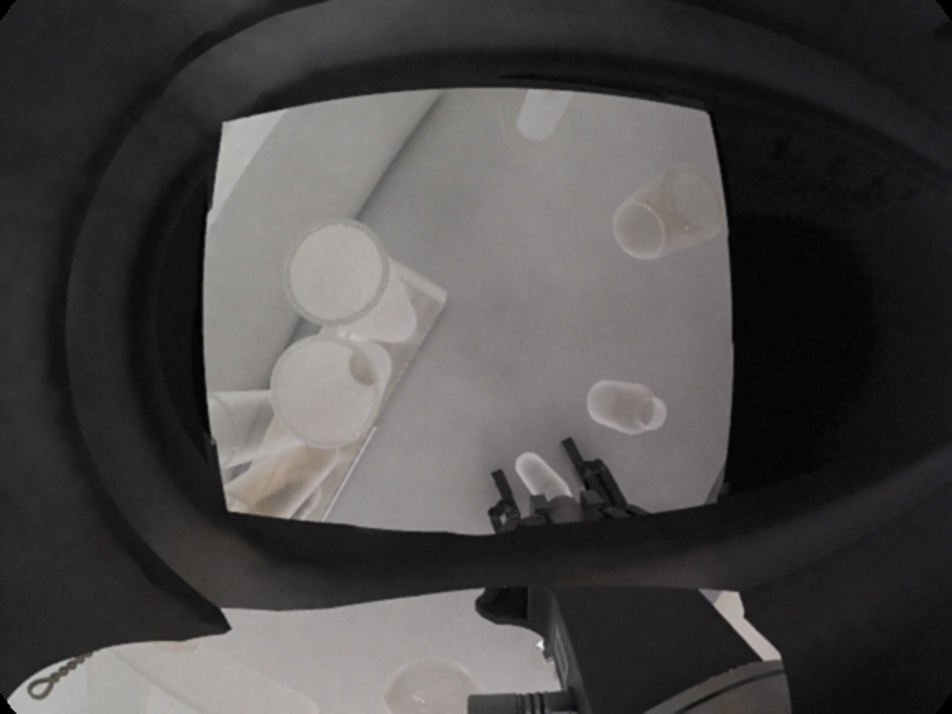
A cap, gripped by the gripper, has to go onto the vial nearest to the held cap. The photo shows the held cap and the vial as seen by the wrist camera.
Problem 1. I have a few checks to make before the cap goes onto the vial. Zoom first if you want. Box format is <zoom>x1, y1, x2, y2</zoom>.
<zoom>490, 440, 640, 590</zoom>
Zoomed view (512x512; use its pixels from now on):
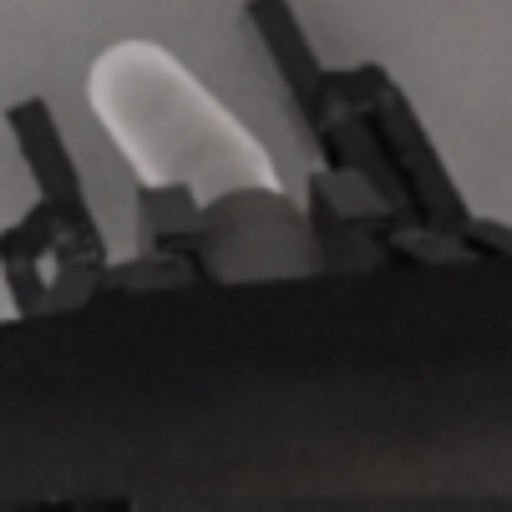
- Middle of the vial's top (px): (239, 210)
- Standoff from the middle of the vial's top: 15.7 mm
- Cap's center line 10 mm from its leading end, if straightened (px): (265, 268)
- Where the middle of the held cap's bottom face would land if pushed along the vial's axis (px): (217, 209)
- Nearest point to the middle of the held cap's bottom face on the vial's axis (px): (269, 245)
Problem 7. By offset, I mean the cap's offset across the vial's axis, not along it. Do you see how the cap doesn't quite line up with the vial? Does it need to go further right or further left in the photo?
It needs to go further right.
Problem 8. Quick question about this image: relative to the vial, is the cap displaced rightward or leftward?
It's displaced leftward.
